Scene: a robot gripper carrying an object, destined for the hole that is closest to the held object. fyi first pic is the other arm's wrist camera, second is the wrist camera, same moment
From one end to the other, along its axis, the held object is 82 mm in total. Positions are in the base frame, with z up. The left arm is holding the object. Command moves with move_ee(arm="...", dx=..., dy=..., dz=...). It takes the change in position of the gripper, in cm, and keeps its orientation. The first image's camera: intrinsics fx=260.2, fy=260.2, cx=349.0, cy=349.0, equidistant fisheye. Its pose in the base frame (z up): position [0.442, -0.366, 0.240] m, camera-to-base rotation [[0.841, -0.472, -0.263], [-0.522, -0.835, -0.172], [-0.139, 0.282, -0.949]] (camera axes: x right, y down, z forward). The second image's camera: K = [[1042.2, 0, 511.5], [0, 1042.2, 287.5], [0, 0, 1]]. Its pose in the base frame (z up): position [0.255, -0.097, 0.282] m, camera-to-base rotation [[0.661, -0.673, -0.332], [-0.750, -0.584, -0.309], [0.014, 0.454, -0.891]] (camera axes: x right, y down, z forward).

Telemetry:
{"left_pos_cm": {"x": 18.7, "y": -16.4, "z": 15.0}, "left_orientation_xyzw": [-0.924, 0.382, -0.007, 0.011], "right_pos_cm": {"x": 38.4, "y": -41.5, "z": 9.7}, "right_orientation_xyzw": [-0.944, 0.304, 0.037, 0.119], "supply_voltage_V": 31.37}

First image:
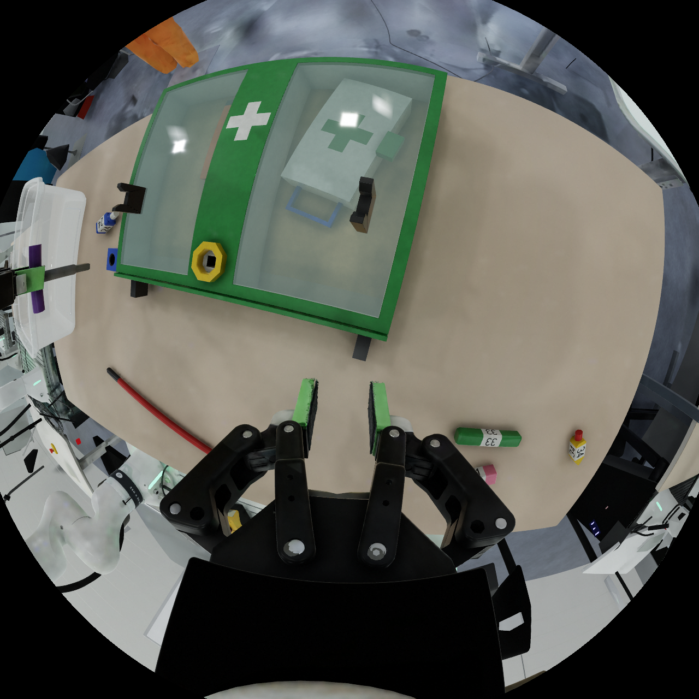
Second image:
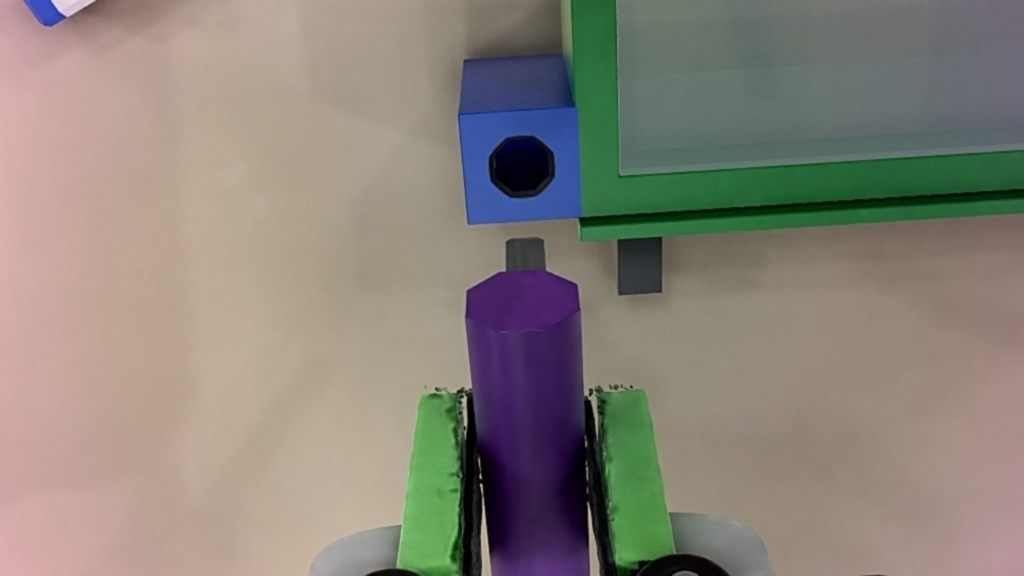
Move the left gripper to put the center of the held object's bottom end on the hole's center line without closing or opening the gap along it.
move_ee(arm="left", dx=0.4, dy=0.3, dz=0.0)

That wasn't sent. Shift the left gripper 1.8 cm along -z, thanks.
move_ee(arm="left", dx=0.0, dy=0.0, dz=-1.8)

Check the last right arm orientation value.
[-0.944, 0.304, 0.037, 0.119]
